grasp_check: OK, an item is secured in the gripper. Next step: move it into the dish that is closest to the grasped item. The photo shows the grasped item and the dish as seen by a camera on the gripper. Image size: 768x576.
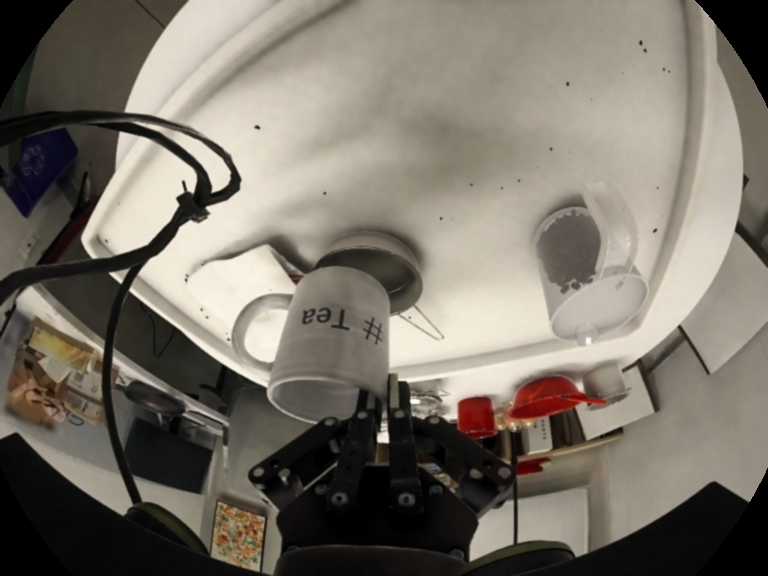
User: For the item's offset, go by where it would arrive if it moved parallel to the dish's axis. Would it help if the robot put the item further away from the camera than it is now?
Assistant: No
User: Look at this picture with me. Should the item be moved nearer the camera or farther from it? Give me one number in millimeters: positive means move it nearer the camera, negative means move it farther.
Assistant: +4 mm
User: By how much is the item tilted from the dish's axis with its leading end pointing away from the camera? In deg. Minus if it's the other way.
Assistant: 8
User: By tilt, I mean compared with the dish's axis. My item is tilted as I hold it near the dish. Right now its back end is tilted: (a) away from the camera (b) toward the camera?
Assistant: b
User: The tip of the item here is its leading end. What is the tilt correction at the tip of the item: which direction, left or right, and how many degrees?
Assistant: Right, 2°
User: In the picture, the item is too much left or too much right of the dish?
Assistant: Too much left
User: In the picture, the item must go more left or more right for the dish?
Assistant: More right
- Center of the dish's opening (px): [366, 288]
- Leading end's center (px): [341, 302]
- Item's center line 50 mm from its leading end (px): [334, 351]
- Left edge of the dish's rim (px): [315, 279]
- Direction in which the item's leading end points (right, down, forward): [0.01, -0.69, 0.72]
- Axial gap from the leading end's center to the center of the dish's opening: 16 mm
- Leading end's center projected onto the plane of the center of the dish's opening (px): [344, 287]
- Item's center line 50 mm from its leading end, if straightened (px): [332, 355]
